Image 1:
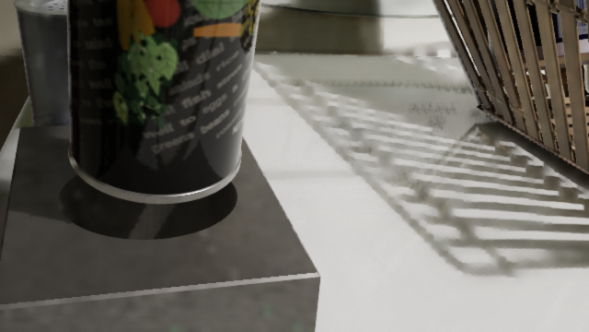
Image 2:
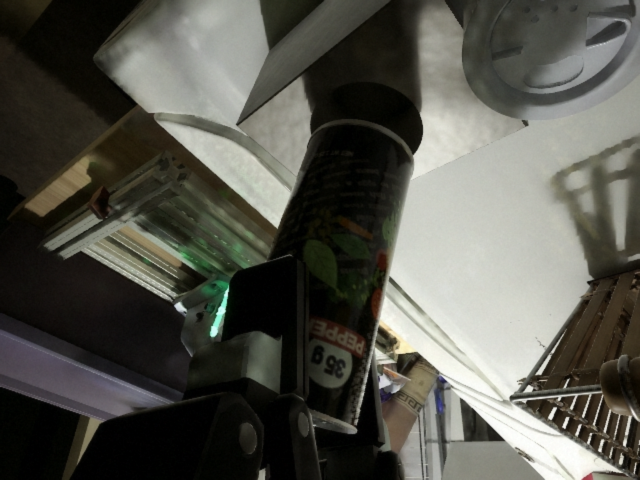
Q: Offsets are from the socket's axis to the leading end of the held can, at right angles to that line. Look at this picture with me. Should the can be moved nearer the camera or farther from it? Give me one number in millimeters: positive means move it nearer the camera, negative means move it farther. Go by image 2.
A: +2.5 mm

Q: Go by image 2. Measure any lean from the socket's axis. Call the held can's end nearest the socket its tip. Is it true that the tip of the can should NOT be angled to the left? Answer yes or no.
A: no

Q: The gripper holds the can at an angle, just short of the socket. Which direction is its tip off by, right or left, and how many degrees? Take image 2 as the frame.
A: Right, 5 degrees

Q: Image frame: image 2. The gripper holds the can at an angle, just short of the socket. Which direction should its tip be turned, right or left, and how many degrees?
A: Left, 5 degrees

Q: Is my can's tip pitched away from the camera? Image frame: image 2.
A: No.
